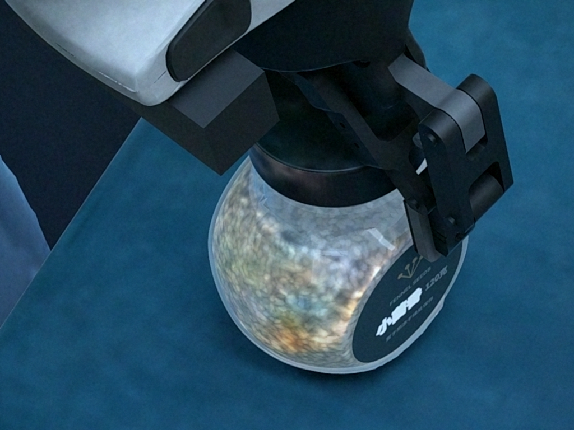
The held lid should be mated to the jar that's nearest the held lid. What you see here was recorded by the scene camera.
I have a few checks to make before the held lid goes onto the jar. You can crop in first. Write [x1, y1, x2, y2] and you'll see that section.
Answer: [190, 30, 470, 310]
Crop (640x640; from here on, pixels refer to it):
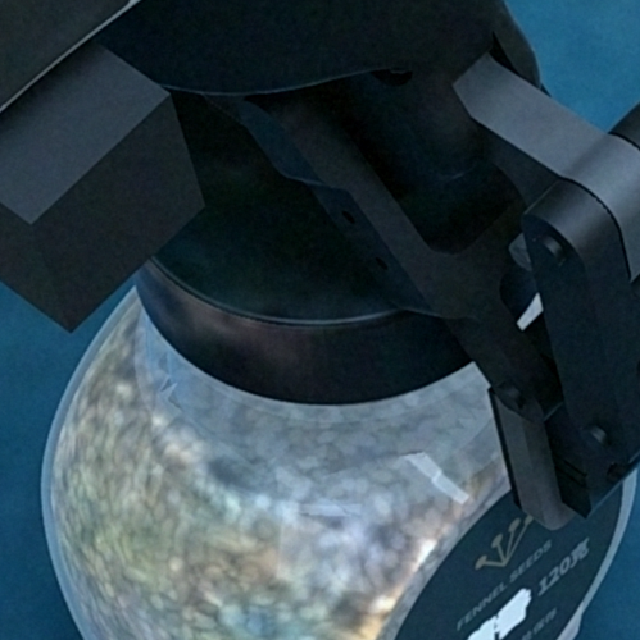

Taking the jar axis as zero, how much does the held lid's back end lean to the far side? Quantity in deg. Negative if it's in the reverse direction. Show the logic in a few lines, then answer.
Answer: If it were straight, the held lid would be seen about 38° from end-on
It's seen about 38° from end-on
Its back end leans 38 - 38 = 0°
So: 0

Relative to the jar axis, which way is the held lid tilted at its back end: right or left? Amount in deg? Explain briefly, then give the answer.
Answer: Leading end at (343, 235)
10 mm back along its center line: (336, 194)
If it were straight, that would be at (342, 194)
The difference has a component of 6.0 px left
At about 6.61 px/mm, that's 6.0 / 6.61 = 0.9 mm
Its back end leans asin(0.9 / 10) = 5° that way, so its leading end points right
So: Left, 5°

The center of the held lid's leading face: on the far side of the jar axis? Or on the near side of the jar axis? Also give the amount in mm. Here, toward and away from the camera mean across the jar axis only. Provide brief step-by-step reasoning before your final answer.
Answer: Leading end at (343, 235), jar at (338, 264)
Gap along the axis ≈ 5.7 mm
Pushed straight on, it lands at (343, 258)
Its miss has a component of 5.9 px to the far side
Scale that way ≈ 5.12 px/mm
Offset = 5.9 / 5.12 = 1.2 mm
So: Far side, 1.2 mm

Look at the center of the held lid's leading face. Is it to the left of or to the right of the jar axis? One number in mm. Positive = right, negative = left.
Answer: 0.8

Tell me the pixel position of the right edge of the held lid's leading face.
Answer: (557, 218)

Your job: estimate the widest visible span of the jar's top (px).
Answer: 394 px

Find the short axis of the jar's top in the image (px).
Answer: 309 px

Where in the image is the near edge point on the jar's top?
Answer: (341, 424)

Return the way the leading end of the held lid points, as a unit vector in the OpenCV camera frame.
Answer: [0.12, 0.59, 0.80]

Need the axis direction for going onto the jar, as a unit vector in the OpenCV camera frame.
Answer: [0.03, 0.59, 0.81]

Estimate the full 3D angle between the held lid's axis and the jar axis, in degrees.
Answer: 5°
